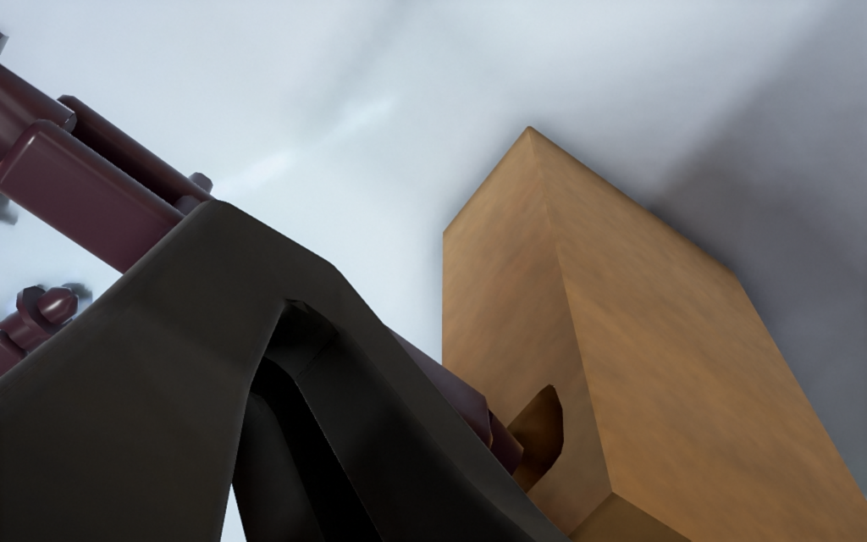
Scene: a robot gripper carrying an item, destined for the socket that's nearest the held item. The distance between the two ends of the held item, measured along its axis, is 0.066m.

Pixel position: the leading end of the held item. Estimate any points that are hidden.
[503, 466]
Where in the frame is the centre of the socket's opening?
[528, 445]
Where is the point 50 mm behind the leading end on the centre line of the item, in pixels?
[57, 156]
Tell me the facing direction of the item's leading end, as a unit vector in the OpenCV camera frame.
[0.76, 0.57, 0.32]
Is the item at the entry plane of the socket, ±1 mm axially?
yes
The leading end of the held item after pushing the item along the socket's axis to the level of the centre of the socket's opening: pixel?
[506, 468]
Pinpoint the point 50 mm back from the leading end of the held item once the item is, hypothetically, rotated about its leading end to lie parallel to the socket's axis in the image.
[41, 184]
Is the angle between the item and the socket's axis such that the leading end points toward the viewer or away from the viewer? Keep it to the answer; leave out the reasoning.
away
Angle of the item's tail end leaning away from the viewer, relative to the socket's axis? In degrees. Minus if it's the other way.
-5
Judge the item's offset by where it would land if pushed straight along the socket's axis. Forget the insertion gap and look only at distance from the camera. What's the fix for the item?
Move it toward the camera.
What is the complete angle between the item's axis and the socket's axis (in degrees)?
6°
